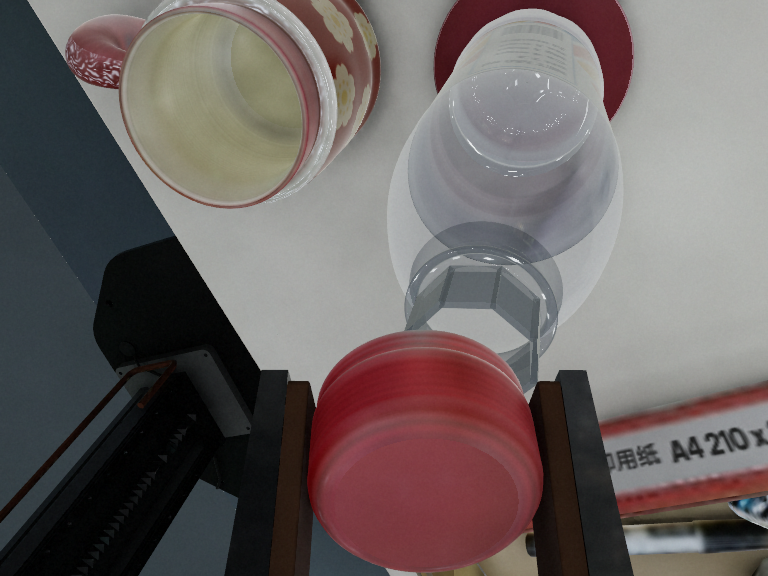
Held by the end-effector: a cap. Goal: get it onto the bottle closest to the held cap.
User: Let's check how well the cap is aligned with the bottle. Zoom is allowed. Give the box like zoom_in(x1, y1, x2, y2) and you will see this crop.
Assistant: zoom_in(270, 166, 680, 576)
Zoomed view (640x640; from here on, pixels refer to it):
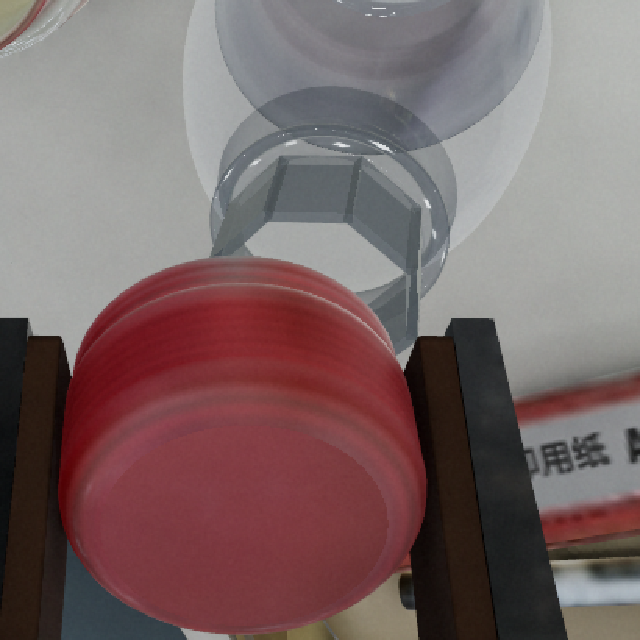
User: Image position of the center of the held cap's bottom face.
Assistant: (234, 386)
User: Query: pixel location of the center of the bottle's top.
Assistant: (311, 301)
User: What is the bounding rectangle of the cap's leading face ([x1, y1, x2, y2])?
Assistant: [74, 252, 397, 501]
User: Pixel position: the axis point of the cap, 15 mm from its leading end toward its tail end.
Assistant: (241, 503)
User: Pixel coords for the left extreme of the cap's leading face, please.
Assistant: (73, 367)
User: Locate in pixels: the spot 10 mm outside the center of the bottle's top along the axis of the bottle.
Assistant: (300, 352)
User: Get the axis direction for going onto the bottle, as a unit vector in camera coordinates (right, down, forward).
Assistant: [0.23, -0.49, 0.84]
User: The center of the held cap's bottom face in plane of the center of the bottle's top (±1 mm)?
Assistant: No
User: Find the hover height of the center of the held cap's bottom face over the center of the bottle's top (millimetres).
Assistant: 26.4 mm
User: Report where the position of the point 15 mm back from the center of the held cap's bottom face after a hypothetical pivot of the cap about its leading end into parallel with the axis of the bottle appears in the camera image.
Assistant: (202, 499)
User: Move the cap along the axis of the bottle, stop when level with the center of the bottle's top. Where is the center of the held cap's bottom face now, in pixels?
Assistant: (275, 242)
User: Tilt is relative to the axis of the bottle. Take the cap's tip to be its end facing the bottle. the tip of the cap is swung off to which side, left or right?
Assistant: left
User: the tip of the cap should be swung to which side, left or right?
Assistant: right
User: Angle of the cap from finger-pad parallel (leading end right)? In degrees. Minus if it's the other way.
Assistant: 0
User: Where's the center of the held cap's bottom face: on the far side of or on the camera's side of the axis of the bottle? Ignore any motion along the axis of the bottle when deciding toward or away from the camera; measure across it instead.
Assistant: Camera's side
